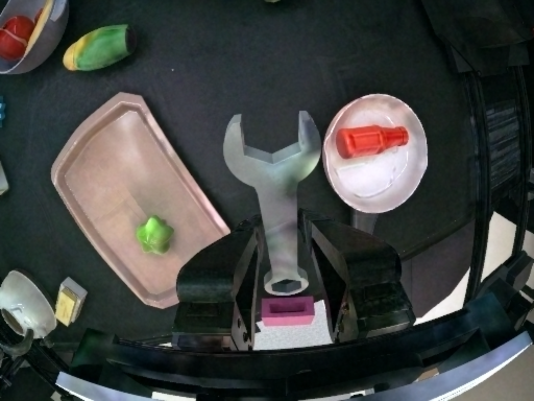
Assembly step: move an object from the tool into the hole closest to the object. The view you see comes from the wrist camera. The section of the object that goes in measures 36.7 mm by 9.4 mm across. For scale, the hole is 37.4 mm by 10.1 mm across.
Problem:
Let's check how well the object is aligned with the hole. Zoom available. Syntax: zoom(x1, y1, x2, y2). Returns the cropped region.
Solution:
zoom(200, 170, 370, 340)
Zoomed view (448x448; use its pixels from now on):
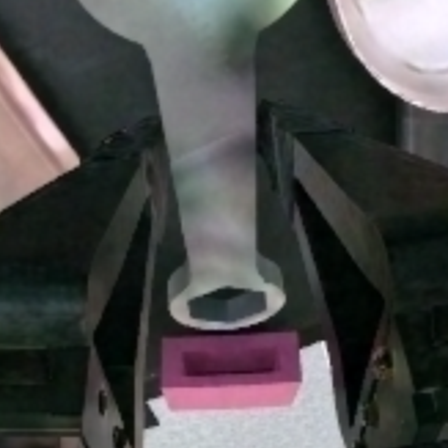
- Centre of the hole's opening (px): [230, 361]
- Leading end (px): [228, 316]
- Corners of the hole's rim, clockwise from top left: [181, 351], [279, 346], [281, 371], [181, 376]
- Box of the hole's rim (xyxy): [181, 346, 281, 376]
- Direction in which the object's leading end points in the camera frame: [0.10, 0.72, 0.69]
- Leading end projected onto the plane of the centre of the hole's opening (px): [228, 340]
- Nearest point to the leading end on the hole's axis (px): [231, 340]
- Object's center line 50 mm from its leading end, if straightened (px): [229, 255]

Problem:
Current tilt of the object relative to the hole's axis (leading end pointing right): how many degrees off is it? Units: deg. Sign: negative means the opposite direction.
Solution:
2

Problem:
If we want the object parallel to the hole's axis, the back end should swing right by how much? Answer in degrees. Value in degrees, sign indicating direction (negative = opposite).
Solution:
2

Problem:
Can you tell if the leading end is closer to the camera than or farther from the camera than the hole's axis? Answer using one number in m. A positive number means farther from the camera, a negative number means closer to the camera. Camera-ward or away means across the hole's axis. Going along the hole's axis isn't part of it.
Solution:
0.0086

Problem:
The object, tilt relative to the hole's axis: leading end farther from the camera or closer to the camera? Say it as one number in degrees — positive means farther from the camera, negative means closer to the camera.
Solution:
-4

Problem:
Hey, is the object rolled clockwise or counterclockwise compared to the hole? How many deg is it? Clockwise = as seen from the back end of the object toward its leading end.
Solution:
Counterclockwise, 3 deg
